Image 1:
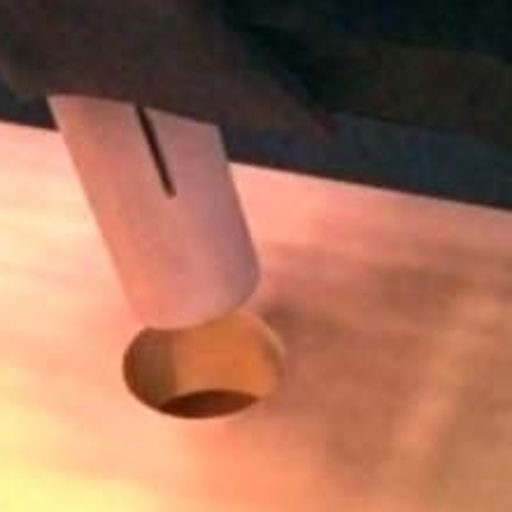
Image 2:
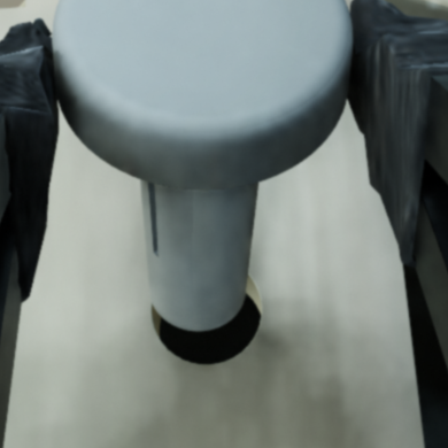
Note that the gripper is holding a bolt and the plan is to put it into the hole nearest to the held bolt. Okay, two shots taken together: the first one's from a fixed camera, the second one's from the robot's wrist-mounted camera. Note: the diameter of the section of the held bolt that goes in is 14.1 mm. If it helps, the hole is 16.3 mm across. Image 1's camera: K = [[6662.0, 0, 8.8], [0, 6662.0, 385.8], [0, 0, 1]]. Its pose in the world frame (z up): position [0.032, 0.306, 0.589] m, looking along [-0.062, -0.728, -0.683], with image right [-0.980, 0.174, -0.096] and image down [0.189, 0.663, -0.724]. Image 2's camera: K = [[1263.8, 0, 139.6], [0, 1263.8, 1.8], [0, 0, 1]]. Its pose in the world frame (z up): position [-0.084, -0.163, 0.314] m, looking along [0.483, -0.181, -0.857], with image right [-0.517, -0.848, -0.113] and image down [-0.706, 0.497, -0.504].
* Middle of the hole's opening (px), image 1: (203, 362)
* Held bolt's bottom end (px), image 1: (196, 291)
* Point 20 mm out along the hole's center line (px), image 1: (187, 215)
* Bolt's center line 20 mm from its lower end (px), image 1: (138, 127)
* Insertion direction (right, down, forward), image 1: [0.10, 0.72, 0.68]
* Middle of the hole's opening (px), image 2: (206, 308)
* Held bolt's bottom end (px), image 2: (197, 289)
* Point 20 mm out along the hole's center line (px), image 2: (196, 265)
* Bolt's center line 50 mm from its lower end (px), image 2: (201, 49)
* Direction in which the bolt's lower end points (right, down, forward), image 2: [0.02, 0.71, 0.71]
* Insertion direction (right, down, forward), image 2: [0.11, 0.50, 0.86]
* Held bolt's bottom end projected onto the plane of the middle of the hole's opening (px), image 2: (202, 311)
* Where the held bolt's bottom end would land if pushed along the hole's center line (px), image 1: (204, 366)
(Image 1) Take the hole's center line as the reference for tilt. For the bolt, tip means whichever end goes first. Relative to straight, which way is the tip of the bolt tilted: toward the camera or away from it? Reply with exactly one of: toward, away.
toward
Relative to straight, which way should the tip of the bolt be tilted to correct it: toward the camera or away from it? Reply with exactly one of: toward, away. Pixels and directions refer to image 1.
away
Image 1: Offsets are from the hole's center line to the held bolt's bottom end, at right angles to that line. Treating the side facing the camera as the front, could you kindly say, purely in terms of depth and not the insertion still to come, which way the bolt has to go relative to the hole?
Toward the back
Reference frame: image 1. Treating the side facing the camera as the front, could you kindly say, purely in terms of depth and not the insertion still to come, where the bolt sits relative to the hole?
In front of it
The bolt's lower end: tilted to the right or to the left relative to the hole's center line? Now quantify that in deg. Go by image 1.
Right, 11 degrees
